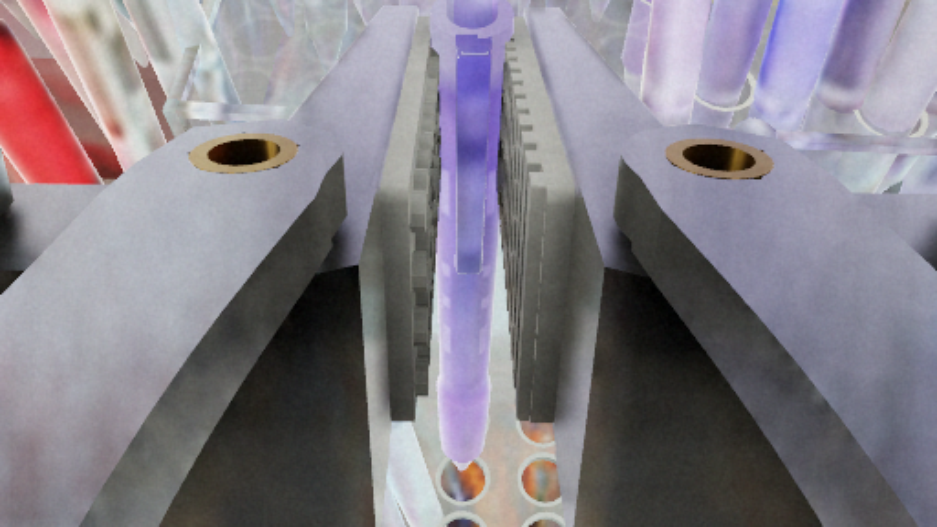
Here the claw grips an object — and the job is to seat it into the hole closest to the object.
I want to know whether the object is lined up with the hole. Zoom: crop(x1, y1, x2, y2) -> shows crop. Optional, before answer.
crop(360, 337, 550, 527)
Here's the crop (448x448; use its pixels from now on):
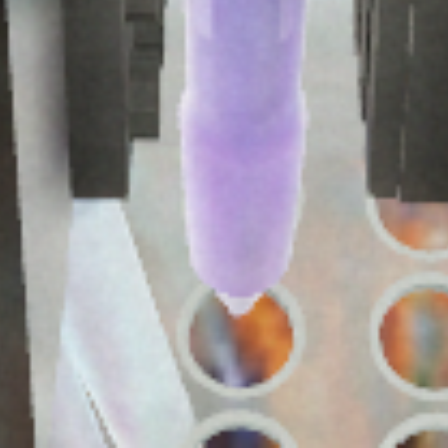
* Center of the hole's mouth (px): (240, 332)
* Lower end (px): (239, 311)
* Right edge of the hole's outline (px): (295, 333)
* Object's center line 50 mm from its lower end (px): (244, 78)
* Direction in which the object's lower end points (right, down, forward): [-0.02, 0.61, 0.79]
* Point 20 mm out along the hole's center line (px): (242, 276)
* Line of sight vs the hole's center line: 15.4°
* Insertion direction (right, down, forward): [-0.01, 0.51, 0.86]
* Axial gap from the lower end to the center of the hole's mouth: 0.7 mm
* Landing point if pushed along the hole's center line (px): (239, 312)
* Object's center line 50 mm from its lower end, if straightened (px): (242, 140)

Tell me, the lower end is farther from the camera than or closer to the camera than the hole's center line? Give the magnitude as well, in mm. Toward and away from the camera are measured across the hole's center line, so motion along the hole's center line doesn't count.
Farther, 2.1 mm

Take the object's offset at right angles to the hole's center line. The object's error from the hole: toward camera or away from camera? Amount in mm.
Away from camera, 2.1 mm.

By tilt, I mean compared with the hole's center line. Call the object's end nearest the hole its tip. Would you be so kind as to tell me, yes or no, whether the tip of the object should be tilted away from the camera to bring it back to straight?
Yes
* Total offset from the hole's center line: 2.1 mm
